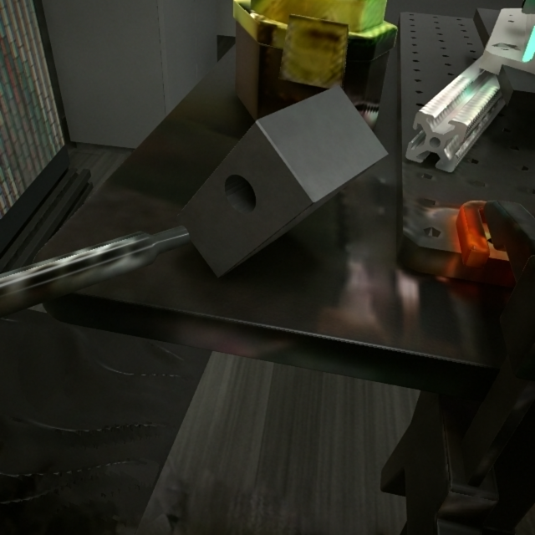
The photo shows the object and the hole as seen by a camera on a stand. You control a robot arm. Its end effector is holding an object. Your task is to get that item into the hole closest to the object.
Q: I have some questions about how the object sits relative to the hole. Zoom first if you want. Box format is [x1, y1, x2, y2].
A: [100, 110, 340, 350]
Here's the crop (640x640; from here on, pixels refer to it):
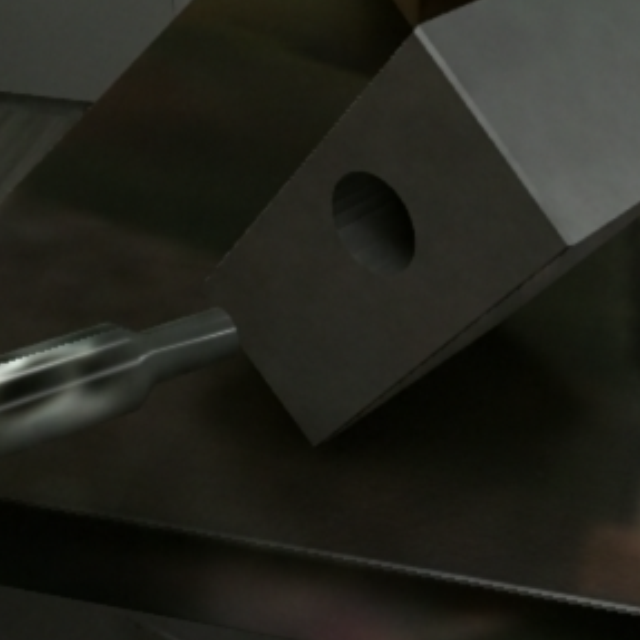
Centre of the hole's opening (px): (372, 224)
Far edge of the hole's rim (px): (342, 241)
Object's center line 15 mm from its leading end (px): (103, 372)
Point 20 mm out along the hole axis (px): (259, 286)
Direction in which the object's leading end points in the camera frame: [0.76, -0.32, 0.57]
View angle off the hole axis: 49.5 deg
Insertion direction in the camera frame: [0.63, -0.46, 0.63]
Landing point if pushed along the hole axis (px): (389, 238)
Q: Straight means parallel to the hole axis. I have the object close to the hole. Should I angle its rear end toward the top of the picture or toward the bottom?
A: Bottom
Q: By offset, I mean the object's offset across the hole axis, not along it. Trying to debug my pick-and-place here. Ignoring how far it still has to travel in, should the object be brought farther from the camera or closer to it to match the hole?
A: Farther
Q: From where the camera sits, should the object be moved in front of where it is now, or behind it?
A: behind
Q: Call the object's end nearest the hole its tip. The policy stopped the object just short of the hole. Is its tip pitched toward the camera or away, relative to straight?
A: Its tip is pitched toward the camera.
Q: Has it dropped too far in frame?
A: Yes
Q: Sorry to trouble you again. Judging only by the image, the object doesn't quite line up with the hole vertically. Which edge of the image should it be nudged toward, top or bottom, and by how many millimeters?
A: Top, 3 mm
